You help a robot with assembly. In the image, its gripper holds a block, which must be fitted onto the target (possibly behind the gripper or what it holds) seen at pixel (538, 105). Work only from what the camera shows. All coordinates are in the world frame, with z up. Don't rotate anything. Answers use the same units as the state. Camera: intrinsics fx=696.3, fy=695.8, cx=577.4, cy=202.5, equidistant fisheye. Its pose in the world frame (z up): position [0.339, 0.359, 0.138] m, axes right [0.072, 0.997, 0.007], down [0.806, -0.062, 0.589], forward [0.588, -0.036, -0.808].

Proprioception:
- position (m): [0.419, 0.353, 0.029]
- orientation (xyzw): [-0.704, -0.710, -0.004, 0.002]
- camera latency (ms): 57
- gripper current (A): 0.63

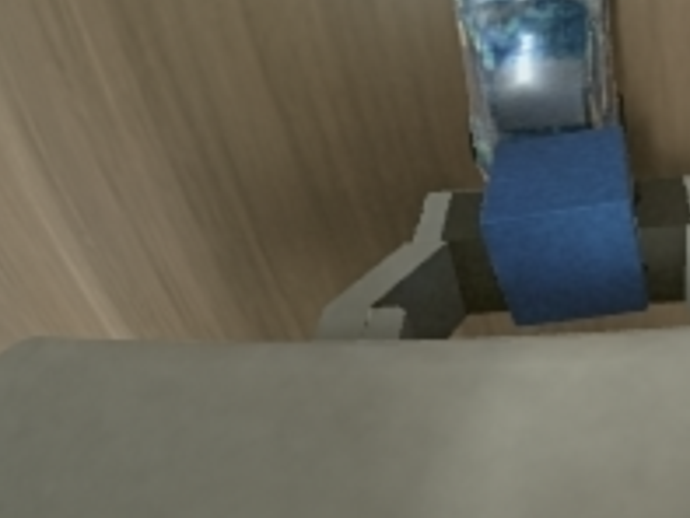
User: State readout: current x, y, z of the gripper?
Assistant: [0.419, 0.353, 0.029]

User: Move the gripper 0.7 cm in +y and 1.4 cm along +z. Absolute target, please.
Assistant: [0.419, 0.360, 0.043]
